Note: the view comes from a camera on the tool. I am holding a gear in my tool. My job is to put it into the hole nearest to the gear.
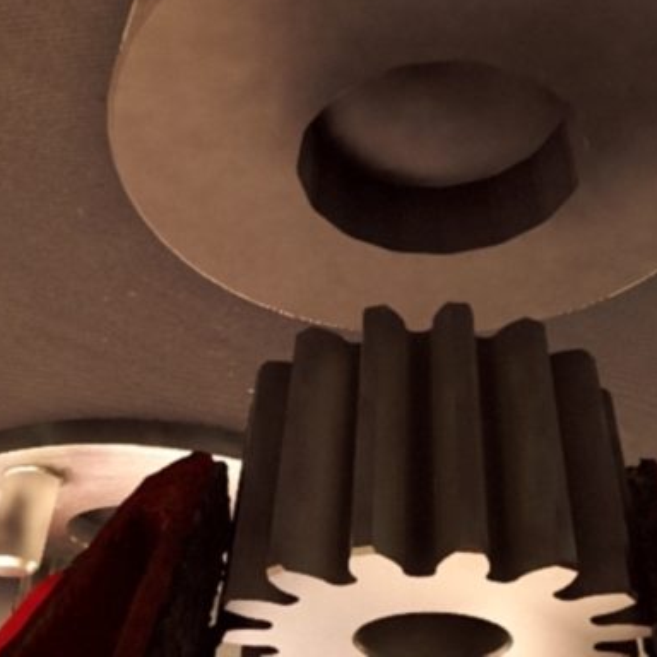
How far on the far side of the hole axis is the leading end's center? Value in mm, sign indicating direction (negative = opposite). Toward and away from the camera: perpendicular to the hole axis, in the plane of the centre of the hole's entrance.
-1.3
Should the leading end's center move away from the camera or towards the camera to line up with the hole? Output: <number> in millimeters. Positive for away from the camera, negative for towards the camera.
+1.3
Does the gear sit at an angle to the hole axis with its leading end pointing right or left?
Right
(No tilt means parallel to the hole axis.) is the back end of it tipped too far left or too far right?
left
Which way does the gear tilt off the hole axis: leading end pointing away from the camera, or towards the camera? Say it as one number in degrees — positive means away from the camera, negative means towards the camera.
+5
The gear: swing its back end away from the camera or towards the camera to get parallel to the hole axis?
Away
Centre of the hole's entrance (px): [441, 169]
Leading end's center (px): [429, 410]
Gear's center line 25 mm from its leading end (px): [432, 638]
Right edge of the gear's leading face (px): [609, 405]
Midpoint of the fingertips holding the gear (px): [426, 538]
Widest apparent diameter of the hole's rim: 288 px
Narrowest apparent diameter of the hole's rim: 193 px
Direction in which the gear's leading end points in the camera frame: [0.02, -0.68, 0.74]
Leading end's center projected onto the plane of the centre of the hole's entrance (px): [416, 165]
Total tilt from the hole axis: 6°
